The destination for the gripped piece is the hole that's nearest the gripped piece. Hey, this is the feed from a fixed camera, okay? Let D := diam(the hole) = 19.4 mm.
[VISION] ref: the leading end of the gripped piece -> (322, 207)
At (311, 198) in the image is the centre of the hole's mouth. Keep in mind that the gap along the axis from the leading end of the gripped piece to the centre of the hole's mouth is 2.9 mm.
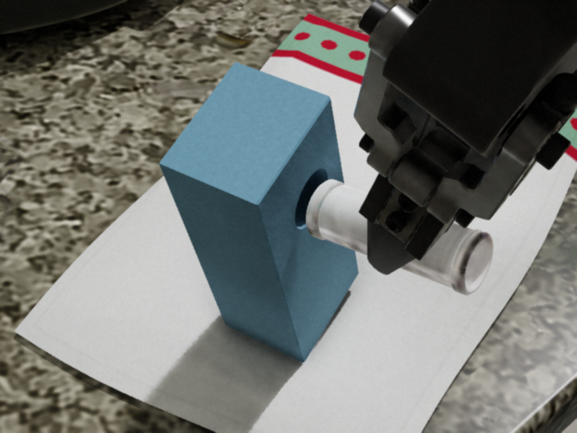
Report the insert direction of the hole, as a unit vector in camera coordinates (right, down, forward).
[-0.85, -0.36, 0.38]

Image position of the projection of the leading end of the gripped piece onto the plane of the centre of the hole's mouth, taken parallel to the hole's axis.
(314, 204)

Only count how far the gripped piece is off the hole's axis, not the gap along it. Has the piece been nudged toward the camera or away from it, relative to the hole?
Away from it

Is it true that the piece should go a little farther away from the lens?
No

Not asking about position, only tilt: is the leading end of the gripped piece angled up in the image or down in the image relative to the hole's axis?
Down

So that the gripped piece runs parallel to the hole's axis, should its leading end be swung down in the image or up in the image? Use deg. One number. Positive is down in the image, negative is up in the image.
-2.0

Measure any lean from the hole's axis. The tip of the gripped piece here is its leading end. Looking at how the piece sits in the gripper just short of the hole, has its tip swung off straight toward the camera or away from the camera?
Its tip has swung 10.5° away from the camera.

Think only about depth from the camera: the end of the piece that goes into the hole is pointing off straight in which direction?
Away from the camera
